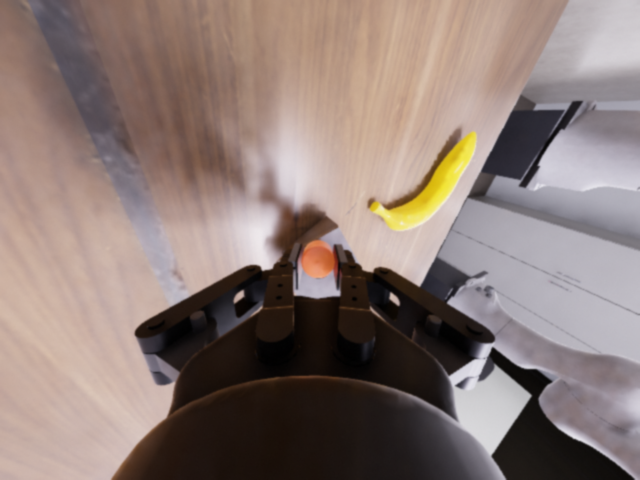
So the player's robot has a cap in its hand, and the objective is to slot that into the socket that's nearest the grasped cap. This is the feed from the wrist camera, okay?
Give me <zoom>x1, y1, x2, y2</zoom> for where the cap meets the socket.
<zoom>270, 190, 370, 290</zoom>
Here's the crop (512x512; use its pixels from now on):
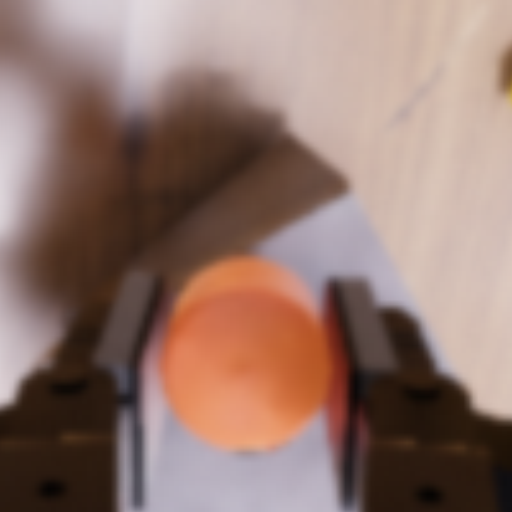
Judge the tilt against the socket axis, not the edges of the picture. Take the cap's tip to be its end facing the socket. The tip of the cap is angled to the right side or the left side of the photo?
It is angled to the left side.
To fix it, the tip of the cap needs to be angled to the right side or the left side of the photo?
It needs to be angled to the right side.
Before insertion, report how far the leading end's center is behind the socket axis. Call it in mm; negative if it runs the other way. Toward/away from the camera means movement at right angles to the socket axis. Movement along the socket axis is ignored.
-12
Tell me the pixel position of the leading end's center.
(246, 332)
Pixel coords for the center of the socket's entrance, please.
(246, 382)
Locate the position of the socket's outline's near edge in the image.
(264, 311)
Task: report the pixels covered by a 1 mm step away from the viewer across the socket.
5.1
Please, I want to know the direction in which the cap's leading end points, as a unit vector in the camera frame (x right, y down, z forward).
[0.00, -0.16, 0.99]
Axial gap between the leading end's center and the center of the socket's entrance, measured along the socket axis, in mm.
Unclear at this size: probably 0 to 13 mm. A closer look would settle it.
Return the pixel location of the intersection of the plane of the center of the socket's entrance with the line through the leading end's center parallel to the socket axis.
(249, 321)
